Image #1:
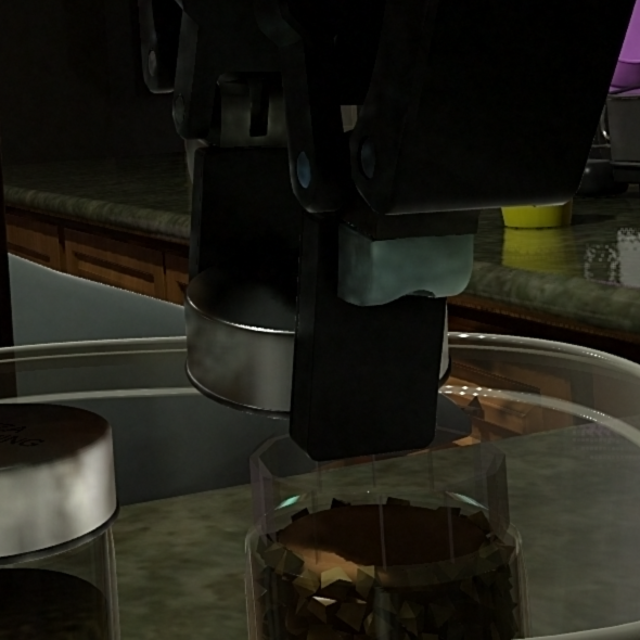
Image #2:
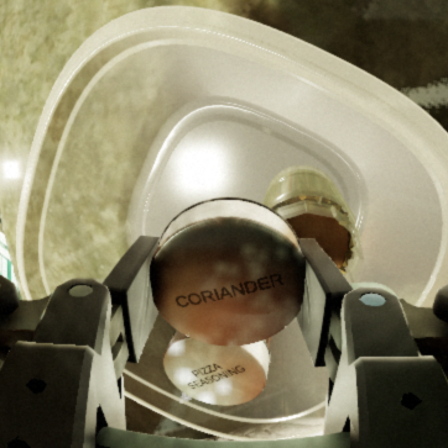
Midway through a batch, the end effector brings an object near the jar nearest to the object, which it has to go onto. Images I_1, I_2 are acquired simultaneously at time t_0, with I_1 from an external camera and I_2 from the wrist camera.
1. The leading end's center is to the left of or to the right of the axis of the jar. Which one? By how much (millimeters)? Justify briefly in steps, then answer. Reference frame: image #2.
Leading end at (229, 264), jar at (307, 263)
Gap along the axis ≈ 8.7 mm
Pushed straight on, it lands at (234, 253)
Its miss has a component of 74.2 px to the left
Scale that way ≈ 3.05 px/mm
Offset = 74.2 / 3.05 = 24.3 mm
Answer: 24.3 mm left
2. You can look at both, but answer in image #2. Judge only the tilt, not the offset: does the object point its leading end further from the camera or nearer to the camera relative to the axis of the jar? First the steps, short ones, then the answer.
Leading end at (229, 264)
10 mm back along its center line: (228, 282)
If it were straight, that would be at (222, 280)
The difference has a component of 1.3 px further from the camera
At about 3.01 px/mm, that's 1.3 / 3.01 = 0.4 mm
Its tail end leans asin(0.4 / 10) = 2° that way, so its leading end points nearer to the camera
Answer: nearer
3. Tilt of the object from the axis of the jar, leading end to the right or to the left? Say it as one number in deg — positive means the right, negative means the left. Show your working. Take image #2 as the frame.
Leading end at (229, 264)
10 mm back along its center line: (228, 282)
If it were straight, that would be at (222, 280)
The difference has a component of 6.9 px to the right
At about 3.59 px/mm, that's 6.9 / 3.59 = 1.9 mm
Its tail end leans asin(1.9 / 10) = 11° that way, so its leading end points to the left
Answer: -11
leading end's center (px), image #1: (316, 365)
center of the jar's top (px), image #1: (374, 454)
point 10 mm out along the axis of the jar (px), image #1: (370, 387)
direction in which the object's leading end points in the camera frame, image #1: [0.08, 0.98, 0.18]
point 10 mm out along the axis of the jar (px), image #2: (308, 278)
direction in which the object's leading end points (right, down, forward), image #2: [-0.01, -0.17, 0.99]
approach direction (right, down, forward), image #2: [0.18, -0.11, 0.98]
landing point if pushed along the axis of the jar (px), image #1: (319, 416)
